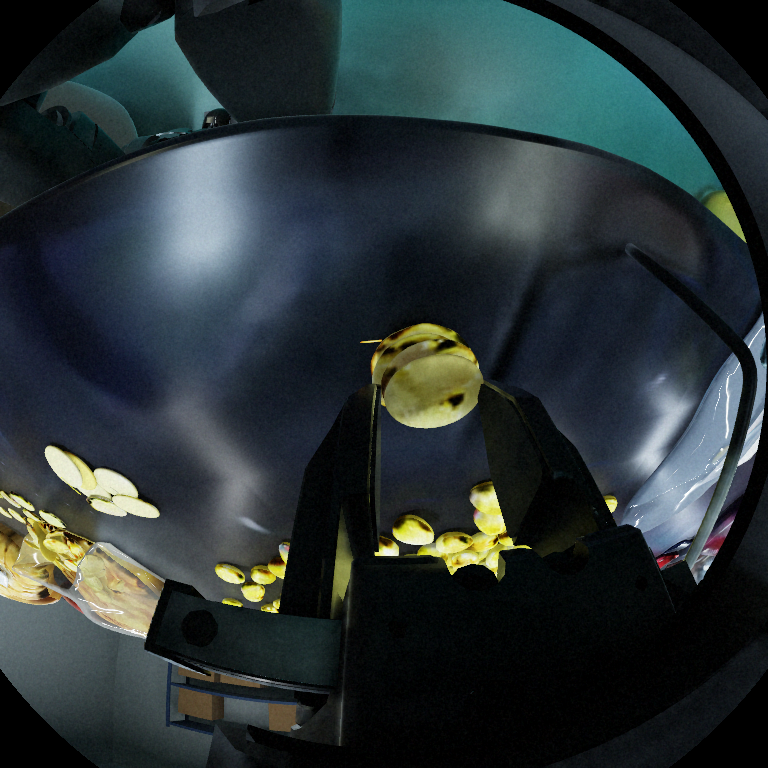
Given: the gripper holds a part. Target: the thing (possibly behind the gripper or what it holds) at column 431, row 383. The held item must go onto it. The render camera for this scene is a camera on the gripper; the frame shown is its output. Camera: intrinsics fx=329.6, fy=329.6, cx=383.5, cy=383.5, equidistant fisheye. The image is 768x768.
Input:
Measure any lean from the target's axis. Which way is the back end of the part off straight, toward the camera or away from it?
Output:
Away from the camera, by 4°.
